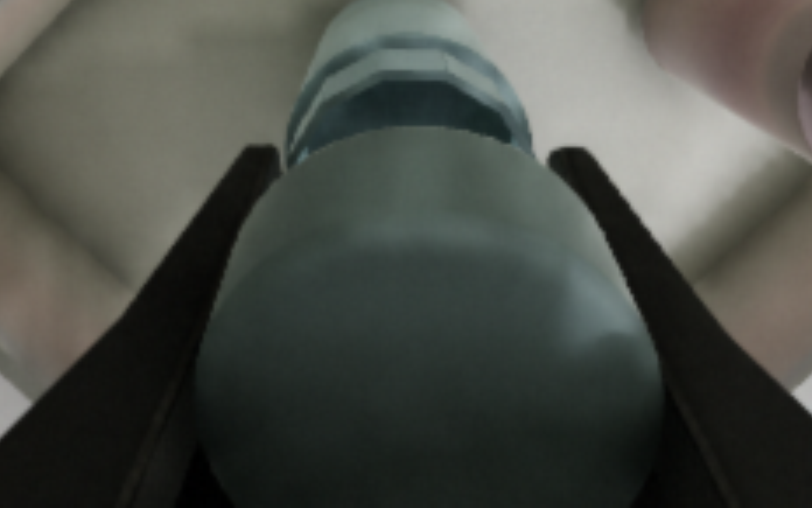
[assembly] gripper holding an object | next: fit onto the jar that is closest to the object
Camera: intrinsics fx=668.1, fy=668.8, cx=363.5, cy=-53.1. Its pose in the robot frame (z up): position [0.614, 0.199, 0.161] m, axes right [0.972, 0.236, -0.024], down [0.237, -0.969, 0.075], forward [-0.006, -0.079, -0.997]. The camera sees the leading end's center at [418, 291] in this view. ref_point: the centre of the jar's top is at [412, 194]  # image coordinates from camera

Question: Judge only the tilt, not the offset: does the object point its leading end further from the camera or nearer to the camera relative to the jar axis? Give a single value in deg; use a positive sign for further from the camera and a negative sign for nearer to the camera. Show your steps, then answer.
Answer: If it were straight, the object would be seen about 32° from end-on
It's seen about 41° from end-on
Its rear end leans 41 - 32 = 9° further from the camera, so its leading end points nearer to the camera
Final answer: -9
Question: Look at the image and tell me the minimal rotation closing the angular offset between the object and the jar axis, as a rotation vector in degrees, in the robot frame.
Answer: [-10, -1, 0]
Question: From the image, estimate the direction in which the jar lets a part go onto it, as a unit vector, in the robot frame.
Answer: [0.00, 0.00, -1.00]
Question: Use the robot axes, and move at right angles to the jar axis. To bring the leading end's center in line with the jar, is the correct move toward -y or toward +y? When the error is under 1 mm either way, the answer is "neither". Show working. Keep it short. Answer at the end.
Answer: Move to the right ≈ 0.4 mm, along [0.94, 0.34, 0.00]
Move further from the camera ≈ -2.2 mm, along [0.34, -0.94, 0.00]
y: 0.4 × 0.34 + -2.2 × -0.94 = 2.2 mm
Final answer: +y
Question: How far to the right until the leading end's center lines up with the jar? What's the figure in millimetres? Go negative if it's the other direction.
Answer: 0.4
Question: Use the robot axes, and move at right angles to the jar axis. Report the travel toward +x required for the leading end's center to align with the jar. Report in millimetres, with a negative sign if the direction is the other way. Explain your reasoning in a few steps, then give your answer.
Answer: Move to the right ≈ 0.4 mm, along [0.94, 0.34, 0.00]
Move further from the camera ≈ -2.2 mm, along [0.34, -0.94, 0.00]
x: 0.4 × 0.94 + -2.2 × 0.34 = -0.4 mm
Final answer: -0.4
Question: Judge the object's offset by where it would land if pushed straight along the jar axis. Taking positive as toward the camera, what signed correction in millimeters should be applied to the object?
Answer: +2.2 mm
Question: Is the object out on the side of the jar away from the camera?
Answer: Yes
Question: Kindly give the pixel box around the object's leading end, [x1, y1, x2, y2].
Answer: [232, 120, 611, 440]
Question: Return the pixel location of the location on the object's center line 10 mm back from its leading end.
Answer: [422, 368]
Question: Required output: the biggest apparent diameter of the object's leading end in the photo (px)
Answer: 379 px
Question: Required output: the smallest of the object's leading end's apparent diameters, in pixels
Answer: 318 px
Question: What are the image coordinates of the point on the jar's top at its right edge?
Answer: [542, 183]
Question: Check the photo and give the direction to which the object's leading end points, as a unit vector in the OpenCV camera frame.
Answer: [0.04, -0.25, 0.97]
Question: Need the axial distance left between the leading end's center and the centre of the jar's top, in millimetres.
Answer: 19.2 mm
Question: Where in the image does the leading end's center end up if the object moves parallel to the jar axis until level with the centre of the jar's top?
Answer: [410, 210]
